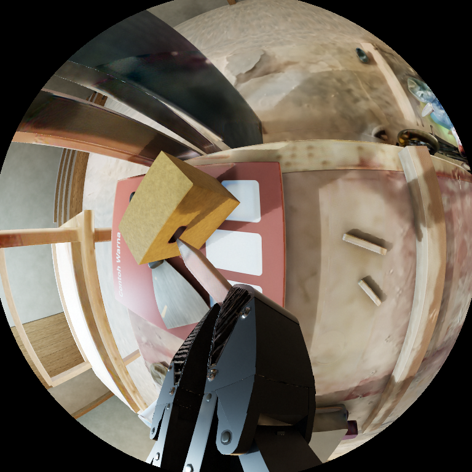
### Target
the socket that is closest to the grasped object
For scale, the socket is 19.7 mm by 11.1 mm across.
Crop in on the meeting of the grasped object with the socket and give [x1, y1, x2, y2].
[150, 200, 250, 300]
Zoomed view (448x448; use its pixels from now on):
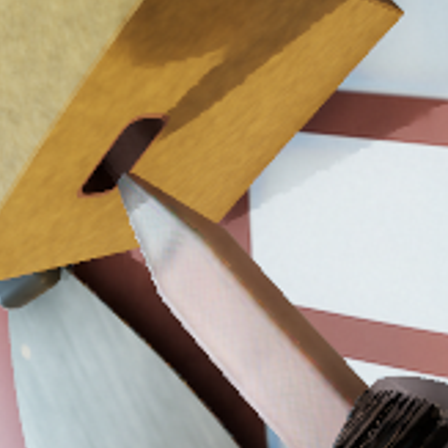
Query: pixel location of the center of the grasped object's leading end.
[122, 176]
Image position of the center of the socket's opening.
[122, 156]
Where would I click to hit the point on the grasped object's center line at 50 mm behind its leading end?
[301, 387]
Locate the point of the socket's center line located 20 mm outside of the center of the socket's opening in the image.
[186, 239]
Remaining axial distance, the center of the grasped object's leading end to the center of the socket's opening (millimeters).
2.7 mm
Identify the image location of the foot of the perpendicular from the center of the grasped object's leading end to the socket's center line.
[130, 167]
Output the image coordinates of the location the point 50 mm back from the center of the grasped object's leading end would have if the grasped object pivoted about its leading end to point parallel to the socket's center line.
[298, 394]
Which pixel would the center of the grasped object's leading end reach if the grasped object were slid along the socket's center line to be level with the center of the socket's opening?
[114, 165]
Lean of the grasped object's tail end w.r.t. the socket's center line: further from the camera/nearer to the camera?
Nearer
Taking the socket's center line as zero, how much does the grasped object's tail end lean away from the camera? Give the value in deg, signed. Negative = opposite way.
-5.6
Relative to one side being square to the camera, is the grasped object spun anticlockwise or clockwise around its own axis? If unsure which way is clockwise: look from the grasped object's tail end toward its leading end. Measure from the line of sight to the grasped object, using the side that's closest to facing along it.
Anticlockwise
